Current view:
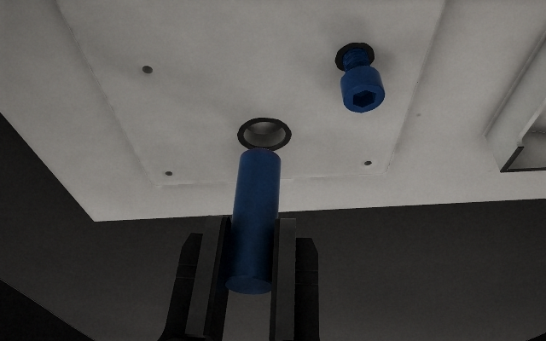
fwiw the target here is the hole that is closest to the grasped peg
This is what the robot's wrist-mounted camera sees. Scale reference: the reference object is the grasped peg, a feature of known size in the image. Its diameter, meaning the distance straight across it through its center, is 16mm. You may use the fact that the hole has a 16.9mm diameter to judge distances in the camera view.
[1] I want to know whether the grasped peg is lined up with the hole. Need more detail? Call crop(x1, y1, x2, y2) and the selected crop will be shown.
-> crop(120, 10, 410, 300)
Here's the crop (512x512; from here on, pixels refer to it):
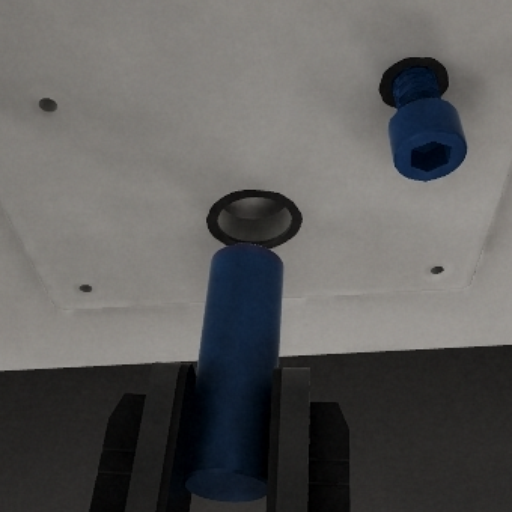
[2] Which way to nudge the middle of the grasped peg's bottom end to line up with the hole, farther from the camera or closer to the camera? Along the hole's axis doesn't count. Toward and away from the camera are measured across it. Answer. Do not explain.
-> Farther
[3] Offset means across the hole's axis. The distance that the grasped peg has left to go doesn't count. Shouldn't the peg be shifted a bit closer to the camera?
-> No
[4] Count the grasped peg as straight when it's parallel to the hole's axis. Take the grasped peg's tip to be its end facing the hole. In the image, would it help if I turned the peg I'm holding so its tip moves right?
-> No
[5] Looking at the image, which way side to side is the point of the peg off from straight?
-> Right
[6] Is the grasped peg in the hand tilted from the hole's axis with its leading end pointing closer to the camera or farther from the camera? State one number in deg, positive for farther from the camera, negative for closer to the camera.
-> 1
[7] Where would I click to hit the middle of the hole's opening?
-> (254, 222)
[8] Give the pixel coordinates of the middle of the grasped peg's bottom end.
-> (247, 264)
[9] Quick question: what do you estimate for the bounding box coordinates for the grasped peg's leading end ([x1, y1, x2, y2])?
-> [210, 241, 283, 286]
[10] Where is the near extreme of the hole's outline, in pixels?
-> (254, 197)
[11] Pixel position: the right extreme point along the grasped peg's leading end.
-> (284, 266)
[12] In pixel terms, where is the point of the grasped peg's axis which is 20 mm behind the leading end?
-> (240, 344)
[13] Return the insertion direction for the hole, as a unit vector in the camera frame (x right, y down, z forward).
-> [-0.04, -0.82, 0.57]
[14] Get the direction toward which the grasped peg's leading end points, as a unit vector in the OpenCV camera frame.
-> [0.06, -0.81, 0.58]
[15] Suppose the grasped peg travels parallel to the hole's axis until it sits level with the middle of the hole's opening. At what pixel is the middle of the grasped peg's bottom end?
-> (246, 217)
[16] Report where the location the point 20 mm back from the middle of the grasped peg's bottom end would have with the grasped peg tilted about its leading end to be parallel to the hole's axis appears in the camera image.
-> (249, 345)
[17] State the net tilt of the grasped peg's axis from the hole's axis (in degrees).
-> 5
